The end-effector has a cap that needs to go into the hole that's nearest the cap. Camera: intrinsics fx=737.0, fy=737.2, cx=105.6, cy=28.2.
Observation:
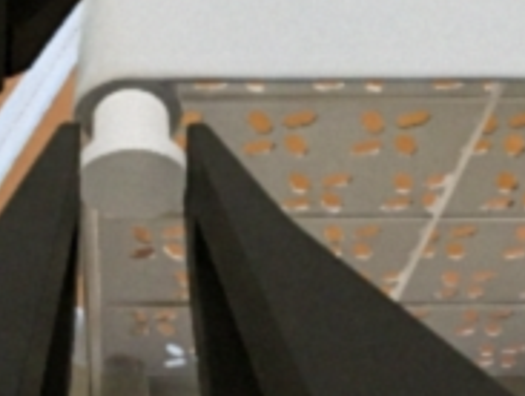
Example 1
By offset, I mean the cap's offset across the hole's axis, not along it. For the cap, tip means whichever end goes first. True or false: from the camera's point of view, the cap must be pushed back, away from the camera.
True
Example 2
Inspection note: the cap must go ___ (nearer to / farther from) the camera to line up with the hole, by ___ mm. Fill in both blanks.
Farther from, 2.2 mm
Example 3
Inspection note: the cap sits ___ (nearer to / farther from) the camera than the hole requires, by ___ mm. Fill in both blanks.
Nearer to, 2.2 mm
